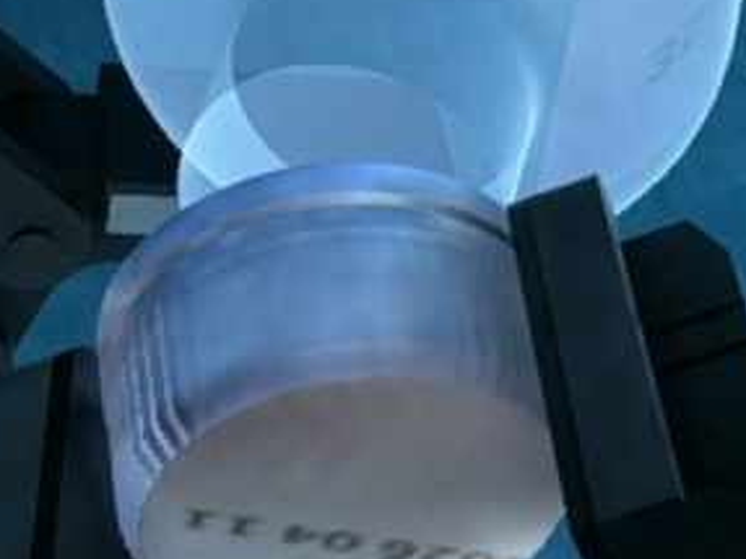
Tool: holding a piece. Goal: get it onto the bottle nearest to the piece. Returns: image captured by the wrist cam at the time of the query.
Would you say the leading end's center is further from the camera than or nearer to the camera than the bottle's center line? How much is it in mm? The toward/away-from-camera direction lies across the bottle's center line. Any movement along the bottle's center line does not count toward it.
4 mm further
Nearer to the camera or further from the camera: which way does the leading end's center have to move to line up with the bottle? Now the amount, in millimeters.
4 mm nearer
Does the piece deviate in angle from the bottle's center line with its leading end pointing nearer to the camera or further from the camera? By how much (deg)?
7 degrees nearer
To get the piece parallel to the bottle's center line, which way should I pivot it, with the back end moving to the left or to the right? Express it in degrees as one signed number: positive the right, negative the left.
-21
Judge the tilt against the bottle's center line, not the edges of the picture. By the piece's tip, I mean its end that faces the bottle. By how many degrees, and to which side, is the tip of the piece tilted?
21° to the left
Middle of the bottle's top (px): (340, 207)
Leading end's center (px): (326, 319)
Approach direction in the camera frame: [0.11, -0.53, 0.84]
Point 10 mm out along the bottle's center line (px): (312, 284)
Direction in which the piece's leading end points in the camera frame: [-0.20, -0.71, 0.68]
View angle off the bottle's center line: 36 degrees
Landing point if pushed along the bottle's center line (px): (349, 252)
